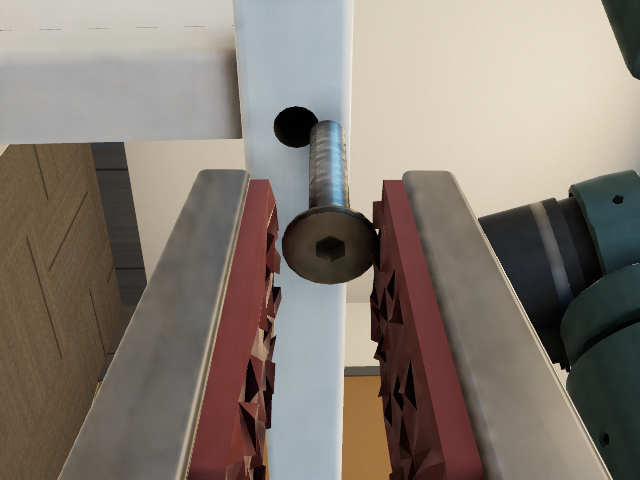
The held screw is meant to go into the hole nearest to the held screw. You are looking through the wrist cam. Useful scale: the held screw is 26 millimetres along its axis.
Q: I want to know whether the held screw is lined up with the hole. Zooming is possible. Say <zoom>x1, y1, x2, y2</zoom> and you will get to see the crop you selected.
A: <zoom>220, 90, 450, 320</zoom>
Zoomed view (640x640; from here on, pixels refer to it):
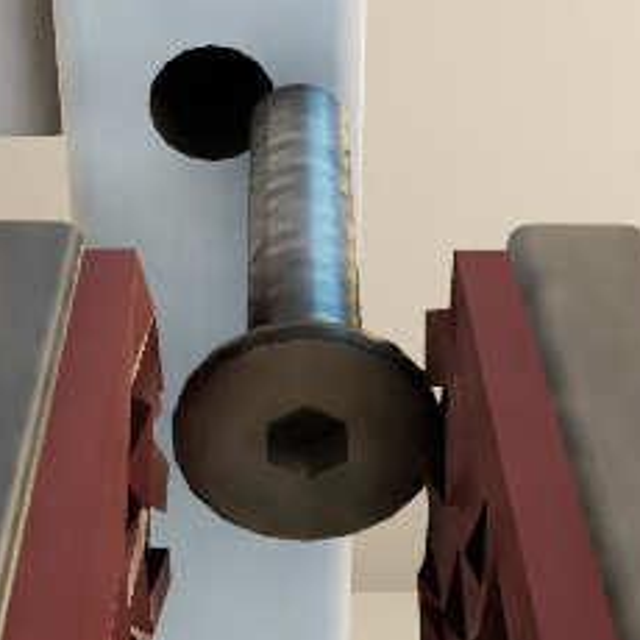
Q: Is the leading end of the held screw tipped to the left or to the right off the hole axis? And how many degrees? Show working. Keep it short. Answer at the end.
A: Leading end at (298, 122)
20 mm back along its center line: (304, 355)
If it were straight, that would be at (318, 354)
The difference has a component of 13.6 px to the left
At about 24.72 px/mm, that's 13.6 / 24.72 = 0.6 mm
Its tail end leans asin(0.6 / 20) = 2° that way, so its leading end points to the right
Answer: right, 2°
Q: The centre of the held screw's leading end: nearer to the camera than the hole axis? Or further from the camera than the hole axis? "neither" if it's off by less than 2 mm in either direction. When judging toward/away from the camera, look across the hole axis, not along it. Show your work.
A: Leading end at (298, 122), hole at (212, 104)
Gap along the axis ≈ 2.6 mm
Pushed straight in, it lands at (296, 97)
Its miss has a component of 2.8 px nearer to the camera
Scale that way ≈ 18.02 px/mm
Offset = 2.8 / 18.02 = 0.2 mm
Answer: neither
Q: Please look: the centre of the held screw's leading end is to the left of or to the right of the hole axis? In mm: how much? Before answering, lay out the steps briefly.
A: Leading end at (298, 122), hole at (212, 104)
Gap along the axis ≈ 2.6 mm
Pushed straight in, it lands at (296, 97)
Its miss has a component of 84.5 px to the right
Scale that way ≈ 19.97 px/mm
Offset = 84.5 / 19.97 = 4.2 mm
Answer: right, 4.2 mm
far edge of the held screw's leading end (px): (299, 165)
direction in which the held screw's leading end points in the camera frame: [0.00, -0.60, 0.80]
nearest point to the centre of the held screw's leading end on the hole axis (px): (212, 128)
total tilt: 2°
